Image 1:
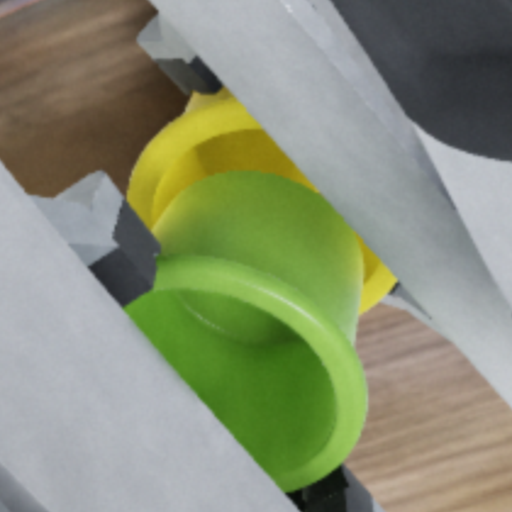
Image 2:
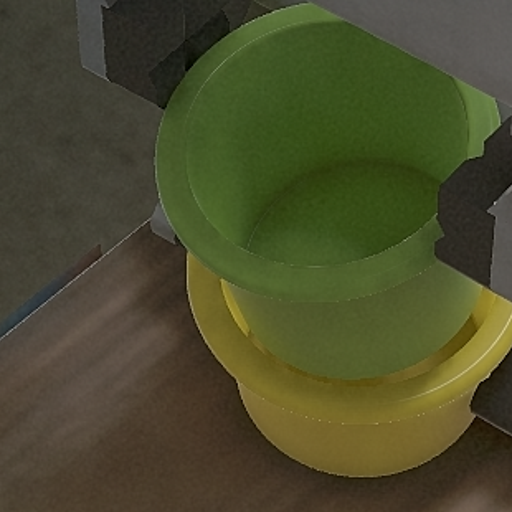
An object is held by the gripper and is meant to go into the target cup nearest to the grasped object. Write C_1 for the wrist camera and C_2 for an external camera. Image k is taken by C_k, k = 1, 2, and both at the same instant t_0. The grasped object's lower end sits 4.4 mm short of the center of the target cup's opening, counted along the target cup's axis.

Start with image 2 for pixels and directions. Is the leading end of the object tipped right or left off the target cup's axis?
Right
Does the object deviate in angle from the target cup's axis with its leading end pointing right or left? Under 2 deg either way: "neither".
Right
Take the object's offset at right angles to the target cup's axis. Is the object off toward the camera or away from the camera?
toward the camera
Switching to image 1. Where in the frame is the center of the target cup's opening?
[268, 230]
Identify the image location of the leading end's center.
[259, 260]
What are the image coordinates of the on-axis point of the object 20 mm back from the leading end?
[233, 327]
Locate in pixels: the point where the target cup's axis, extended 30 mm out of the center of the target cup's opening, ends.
[248, 339]
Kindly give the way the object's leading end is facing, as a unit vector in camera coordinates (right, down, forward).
[0.25, -0.44, 0.87]
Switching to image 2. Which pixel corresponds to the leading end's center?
[360, 268]
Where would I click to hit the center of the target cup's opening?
[360, 259]
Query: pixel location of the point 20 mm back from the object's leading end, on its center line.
[342, 202]
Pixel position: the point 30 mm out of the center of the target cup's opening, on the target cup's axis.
[357, 160]
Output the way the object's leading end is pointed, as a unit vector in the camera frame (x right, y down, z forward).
[0.10, 0.46, 0.88]
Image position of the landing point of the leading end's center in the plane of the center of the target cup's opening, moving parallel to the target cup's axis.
[360, 282]
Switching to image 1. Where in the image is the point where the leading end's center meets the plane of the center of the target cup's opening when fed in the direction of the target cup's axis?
[261, 246]
